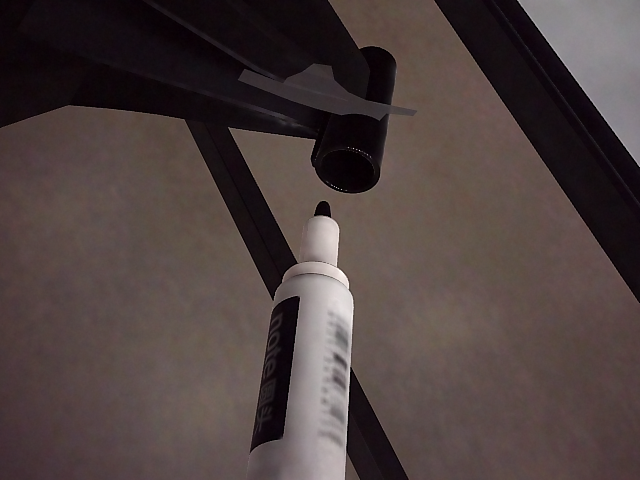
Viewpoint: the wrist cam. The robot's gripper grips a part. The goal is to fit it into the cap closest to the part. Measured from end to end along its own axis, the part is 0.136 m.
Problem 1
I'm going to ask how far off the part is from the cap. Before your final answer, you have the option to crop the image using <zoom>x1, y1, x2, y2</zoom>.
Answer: <zoom>230, 120, 430, 320</zoom>
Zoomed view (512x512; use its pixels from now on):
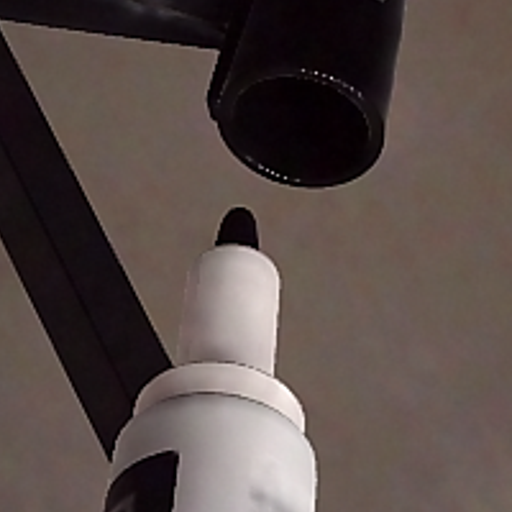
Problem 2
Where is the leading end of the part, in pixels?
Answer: (240, 211)
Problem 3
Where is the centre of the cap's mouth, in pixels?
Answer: (299, 131)
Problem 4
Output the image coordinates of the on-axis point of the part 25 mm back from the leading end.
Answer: (216, 441)
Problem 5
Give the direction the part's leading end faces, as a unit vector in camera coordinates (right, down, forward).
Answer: [0.07, -0.71, 0.70]
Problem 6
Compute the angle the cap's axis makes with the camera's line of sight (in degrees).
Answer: 46°
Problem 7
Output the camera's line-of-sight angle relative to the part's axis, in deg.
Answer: 43°
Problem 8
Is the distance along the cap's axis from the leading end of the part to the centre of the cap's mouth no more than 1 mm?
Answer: No
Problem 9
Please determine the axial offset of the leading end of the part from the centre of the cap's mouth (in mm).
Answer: 7.2 mm
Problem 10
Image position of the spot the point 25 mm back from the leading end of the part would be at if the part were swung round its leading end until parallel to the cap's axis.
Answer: (175, 456)
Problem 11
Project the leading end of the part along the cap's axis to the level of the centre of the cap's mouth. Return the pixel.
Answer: (257, 149)
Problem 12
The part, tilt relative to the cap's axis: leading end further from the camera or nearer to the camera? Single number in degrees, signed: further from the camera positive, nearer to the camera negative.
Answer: 7
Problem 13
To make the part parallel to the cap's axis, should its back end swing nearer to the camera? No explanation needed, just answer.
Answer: No
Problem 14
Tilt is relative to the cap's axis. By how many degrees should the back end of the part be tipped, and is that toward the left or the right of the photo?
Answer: 6°, toward the left.
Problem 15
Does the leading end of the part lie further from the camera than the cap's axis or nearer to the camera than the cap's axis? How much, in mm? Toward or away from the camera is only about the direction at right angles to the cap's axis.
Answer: Further, 3.5 mm
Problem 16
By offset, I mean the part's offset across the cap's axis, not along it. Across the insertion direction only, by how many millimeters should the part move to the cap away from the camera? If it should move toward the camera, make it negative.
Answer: -3.5 mm
